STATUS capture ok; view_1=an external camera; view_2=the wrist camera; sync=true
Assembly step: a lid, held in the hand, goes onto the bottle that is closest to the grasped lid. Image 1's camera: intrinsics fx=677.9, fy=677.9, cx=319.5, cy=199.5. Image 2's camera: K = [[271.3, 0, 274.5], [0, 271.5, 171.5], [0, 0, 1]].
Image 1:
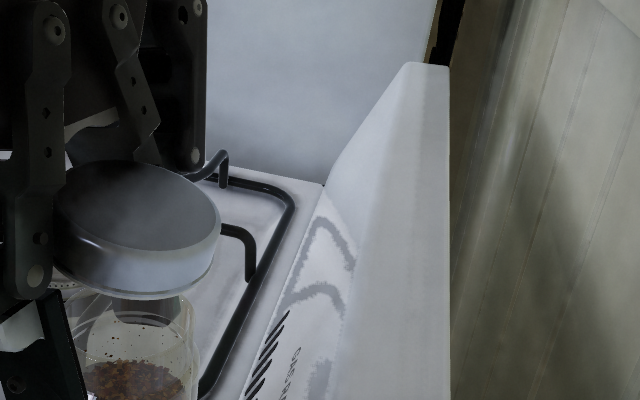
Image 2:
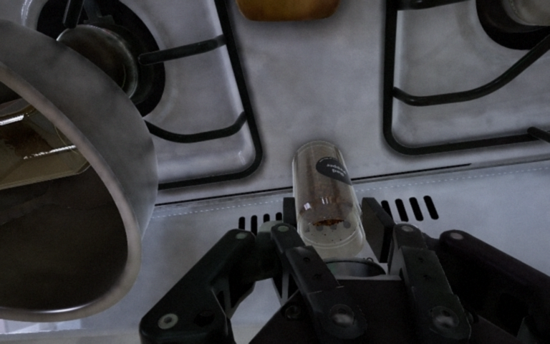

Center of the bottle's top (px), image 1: (127, 317)
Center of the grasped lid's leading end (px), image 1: (129, 244)
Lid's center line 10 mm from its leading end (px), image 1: (137, 214)
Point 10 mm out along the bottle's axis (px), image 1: (128, 288)
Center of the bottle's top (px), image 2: (331, 242)
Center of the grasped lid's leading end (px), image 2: (338, 279)
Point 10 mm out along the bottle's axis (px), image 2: (333, 255)
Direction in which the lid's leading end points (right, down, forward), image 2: [0.02, -0.69, 0.73]
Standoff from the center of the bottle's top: 24.8 mm
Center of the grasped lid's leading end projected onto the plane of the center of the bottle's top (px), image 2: (331, 242)
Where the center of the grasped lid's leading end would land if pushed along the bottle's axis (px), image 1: (128, 317)

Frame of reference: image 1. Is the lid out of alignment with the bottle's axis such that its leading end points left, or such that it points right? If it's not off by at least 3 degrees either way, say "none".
Left

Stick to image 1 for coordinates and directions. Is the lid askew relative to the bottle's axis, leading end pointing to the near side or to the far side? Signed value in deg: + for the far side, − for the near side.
5.1

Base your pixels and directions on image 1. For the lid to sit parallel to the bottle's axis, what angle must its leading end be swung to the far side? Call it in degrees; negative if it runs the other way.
-5.1
